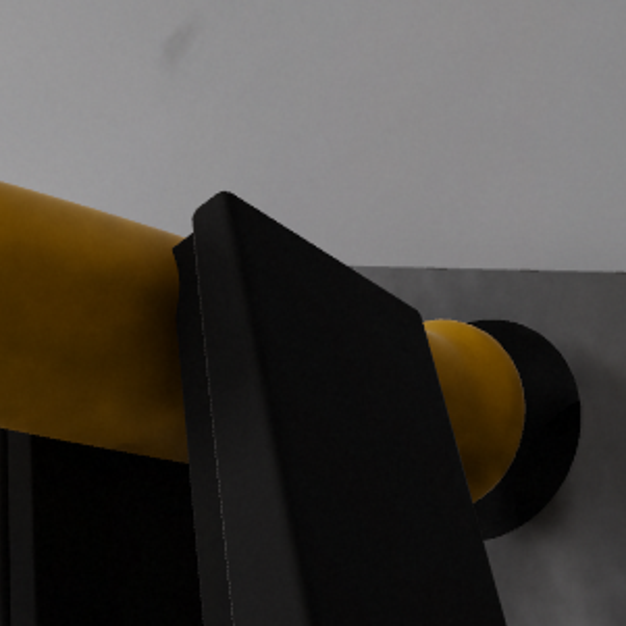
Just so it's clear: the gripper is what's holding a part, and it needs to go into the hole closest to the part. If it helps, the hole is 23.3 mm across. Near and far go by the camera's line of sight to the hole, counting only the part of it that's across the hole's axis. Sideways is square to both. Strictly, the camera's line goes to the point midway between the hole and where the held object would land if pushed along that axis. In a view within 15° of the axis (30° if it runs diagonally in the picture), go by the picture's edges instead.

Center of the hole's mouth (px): [476, 429]
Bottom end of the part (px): [448, 419]
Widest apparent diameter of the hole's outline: 228 px
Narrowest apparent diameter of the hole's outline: 195 px
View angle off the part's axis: 35°
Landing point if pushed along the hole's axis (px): [474, 431]
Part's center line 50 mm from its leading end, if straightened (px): [133, 273]

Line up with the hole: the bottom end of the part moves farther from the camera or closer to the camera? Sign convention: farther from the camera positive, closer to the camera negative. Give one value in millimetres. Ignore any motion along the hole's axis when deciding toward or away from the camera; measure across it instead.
-0.1

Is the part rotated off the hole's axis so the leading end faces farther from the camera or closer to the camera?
Closer

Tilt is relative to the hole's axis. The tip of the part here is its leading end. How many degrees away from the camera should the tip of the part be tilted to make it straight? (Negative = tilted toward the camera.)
2°

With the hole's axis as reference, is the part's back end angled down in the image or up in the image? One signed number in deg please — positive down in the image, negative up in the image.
6

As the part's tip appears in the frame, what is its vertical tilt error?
Tip tilted up
